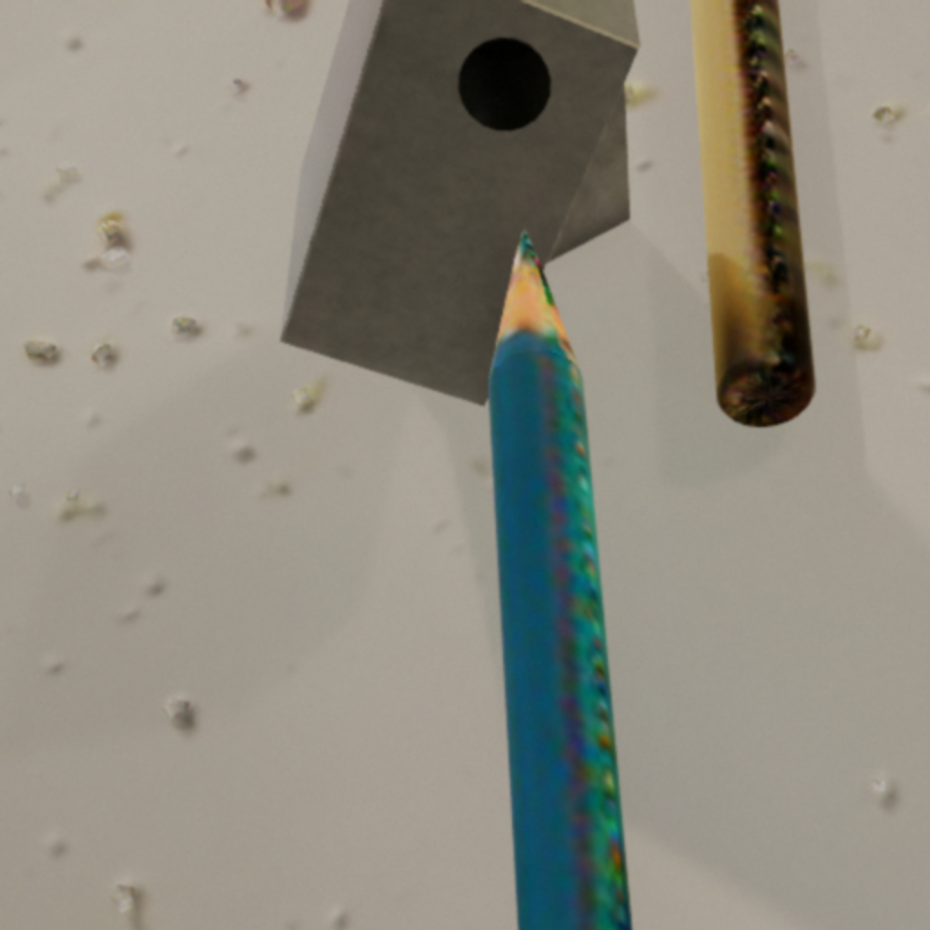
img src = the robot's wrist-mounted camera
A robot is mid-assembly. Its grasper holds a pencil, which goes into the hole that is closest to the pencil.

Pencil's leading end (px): (524, 229)
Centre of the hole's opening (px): (504, 85)
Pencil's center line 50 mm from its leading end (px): (561, 742)
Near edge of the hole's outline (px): (502, 37)
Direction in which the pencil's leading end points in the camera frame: [-0.07, -0.90, 0.43]
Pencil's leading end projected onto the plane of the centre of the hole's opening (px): (516, 54)

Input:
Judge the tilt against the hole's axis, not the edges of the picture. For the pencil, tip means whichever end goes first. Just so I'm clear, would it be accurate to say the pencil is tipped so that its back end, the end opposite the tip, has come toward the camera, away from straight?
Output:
No

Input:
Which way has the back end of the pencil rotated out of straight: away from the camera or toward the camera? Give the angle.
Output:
Away from the camera, 12°

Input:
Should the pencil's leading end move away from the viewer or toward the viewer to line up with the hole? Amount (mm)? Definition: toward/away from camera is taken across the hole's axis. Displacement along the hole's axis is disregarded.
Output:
Away, 2.9 mm

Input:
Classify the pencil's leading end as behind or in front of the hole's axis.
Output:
In front

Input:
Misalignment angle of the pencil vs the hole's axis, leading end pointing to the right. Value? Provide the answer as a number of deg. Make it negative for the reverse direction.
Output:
-1
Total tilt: 12 deg
